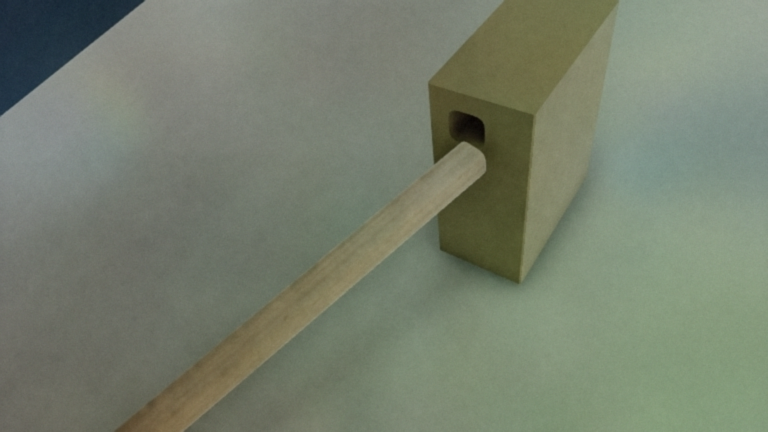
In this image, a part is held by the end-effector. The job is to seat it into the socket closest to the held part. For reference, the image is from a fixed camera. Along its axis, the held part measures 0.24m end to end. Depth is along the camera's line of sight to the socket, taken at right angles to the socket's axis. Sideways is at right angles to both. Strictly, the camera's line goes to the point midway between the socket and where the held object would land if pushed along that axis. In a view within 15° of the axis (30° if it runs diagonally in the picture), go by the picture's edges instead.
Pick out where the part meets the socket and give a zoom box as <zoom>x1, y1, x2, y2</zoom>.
<zoom>390, 60, 540, 210</zoom>
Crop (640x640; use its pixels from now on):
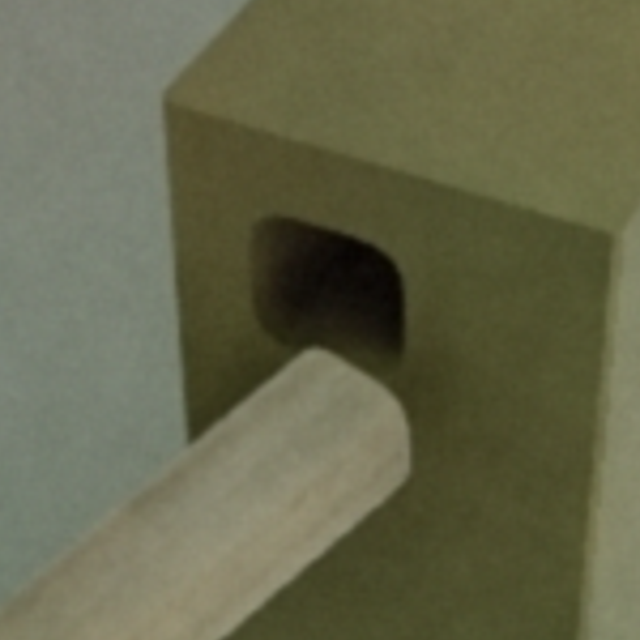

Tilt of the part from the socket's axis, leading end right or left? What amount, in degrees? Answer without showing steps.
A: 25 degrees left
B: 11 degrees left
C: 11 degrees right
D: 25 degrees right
C

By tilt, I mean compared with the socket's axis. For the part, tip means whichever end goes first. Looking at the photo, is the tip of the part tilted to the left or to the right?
To the right.

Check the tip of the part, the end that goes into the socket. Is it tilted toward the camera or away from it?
Toward the camera

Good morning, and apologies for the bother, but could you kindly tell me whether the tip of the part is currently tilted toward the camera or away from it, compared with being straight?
Toward

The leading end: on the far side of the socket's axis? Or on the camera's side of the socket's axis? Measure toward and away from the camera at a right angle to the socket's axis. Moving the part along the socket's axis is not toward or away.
Far side

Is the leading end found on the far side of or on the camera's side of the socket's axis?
Far side

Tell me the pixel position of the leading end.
(362, 410)

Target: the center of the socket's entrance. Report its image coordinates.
(326, 296)

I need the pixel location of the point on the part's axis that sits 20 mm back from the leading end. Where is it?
(98, 632)

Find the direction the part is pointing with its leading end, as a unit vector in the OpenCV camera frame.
[0.74, -0.61, 0.28]

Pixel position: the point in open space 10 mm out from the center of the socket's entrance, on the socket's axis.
(235, 407)

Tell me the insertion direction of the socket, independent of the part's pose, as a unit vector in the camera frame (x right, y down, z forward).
[0.55, -0.66, 0.51]

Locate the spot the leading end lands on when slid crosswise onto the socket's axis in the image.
(294, 335)

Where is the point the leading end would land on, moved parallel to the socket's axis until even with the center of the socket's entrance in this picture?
(393, 371)
